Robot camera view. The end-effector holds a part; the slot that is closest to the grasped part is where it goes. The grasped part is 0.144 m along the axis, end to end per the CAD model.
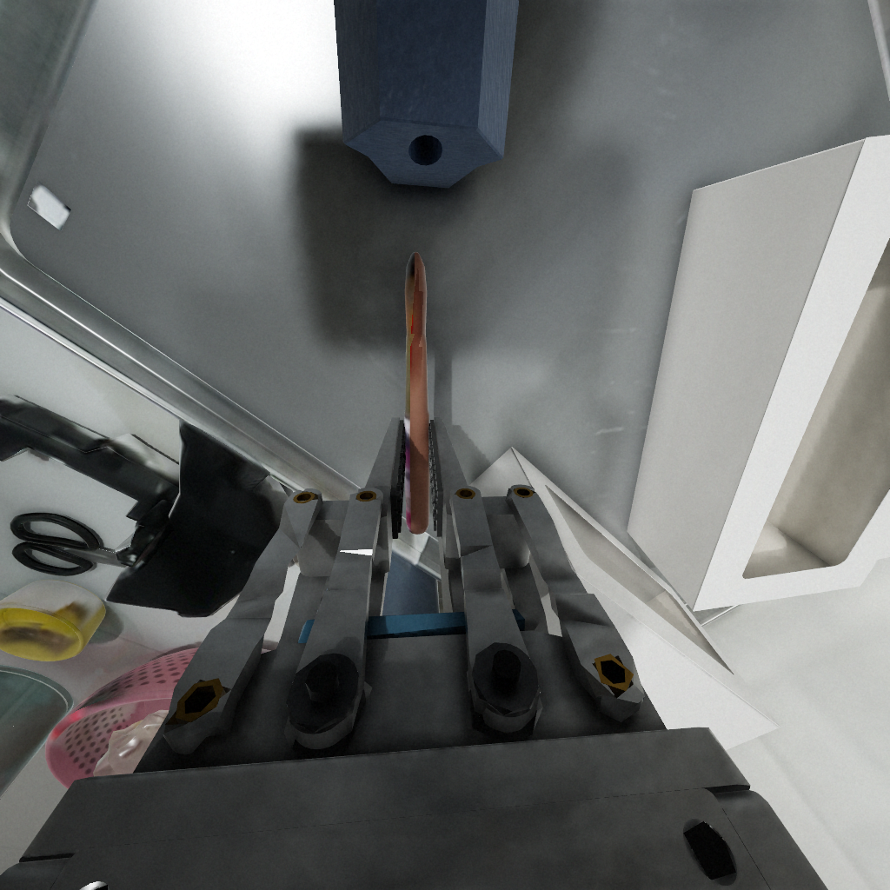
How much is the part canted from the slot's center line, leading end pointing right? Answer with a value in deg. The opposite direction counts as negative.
-1
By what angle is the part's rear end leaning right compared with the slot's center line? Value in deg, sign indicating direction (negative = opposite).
1
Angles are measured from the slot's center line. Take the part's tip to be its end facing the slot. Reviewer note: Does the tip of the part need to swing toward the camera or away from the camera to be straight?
The tip needs to swing 4° toward the camera.
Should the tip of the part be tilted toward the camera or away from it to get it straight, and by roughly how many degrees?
Toward the camera, 4°
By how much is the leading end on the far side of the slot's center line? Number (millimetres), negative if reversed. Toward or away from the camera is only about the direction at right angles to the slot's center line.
2
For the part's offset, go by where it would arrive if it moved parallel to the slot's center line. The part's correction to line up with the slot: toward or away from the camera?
Toward
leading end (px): (415, 254)
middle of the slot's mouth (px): (425, 152)
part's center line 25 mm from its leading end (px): (415, 316)
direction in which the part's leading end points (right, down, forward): [0.02, -0.92, -0.40]
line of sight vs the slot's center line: 76°
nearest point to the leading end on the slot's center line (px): (423, 254)
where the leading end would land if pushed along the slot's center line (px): (416, 153)
